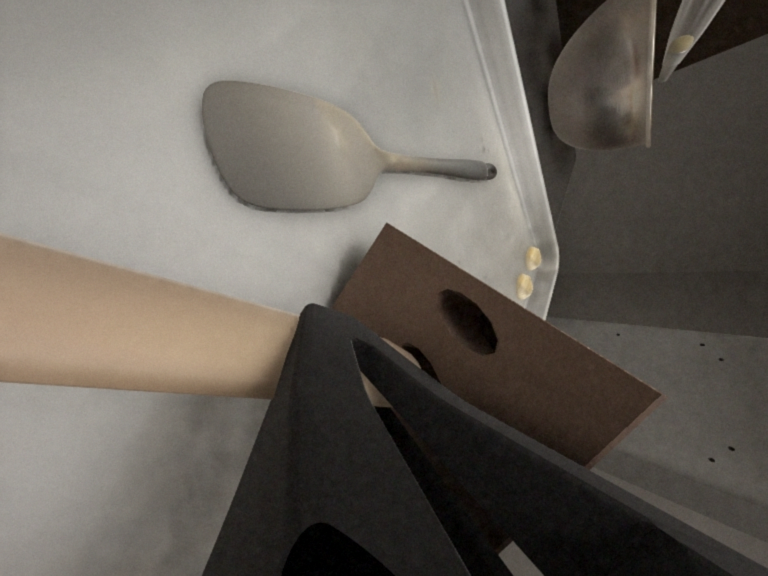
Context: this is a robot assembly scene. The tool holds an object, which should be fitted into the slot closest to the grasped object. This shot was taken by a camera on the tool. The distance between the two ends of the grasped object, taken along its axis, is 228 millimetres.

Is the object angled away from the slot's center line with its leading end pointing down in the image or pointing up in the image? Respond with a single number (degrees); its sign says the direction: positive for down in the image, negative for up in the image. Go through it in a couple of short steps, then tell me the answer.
Leading end at (411, 373)
50 mm back along its center line: (234, 340)
If it were straight, that would be at (232, 348)
The difference has a component of 8.2 px up in the image
At about 6.12 px/mm, that's 8.2 / 6.12 = 1.3 mm
Its back end leans asin(1.3 / 50) = 1° that way, so its leading end points down in the image
Answer: +1

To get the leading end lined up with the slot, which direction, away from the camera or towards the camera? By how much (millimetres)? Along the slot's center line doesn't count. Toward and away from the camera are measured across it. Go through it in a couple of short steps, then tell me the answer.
Leading end at (411, 373), slot at (418, 375)
Gap along the axis ≈ 6.6 mm
Pushed straight in, it lands at (423, 374)
Its miss has a component of 4.9 px towards the camera
Scale that way ≈ 2.52 px/mm
Offset = 4.9 / 2.52 = 1.9 mm
Answer: away, 1.9 mm

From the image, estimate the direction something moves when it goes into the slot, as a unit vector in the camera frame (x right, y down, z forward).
[0.69, 0.31, 0.65]

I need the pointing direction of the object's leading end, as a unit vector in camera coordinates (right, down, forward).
[0.69, 0.34, 0.64]
